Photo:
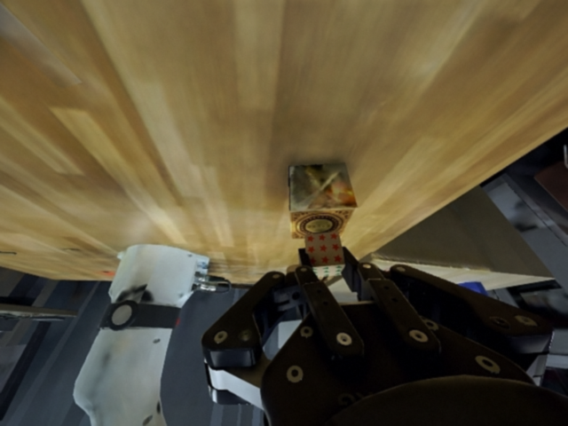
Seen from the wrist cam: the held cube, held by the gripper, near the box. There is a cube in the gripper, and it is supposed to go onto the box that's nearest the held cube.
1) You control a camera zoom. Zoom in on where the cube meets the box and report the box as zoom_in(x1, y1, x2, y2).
zoom_in(270, 190, 400, 320)
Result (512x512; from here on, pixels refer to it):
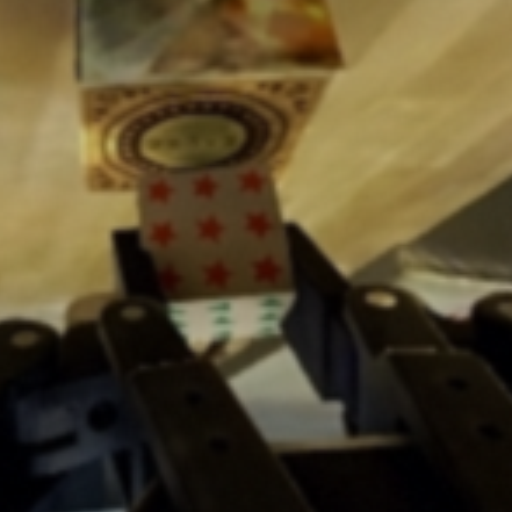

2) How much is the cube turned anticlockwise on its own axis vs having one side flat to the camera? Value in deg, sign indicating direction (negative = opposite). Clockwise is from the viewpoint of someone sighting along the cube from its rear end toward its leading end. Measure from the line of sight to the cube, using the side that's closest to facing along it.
-2.5

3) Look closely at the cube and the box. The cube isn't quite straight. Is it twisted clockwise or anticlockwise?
anticlockwise

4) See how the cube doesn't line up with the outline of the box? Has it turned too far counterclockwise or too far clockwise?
counterclockwise

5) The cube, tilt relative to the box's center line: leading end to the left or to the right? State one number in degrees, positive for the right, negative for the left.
-0.8

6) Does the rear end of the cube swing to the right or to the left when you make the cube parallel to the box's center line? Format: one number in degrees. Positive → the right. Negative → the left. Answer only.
-0.8

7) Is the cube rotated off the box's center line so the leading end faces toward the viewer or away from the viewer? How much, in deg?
away, 1.7°
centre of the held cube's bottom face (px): x=203, y=195
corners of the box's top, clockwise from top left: x=74, y=81, x=339, y=69, x=282, y=187, x=83, y=195
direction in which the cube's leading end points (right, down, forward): [-0.02, -0.82, 0.57]
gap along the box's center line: 15.2 mm
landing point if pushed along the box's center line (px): x=195, y=141
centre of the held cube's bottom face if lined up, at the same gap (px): x=199, y=196
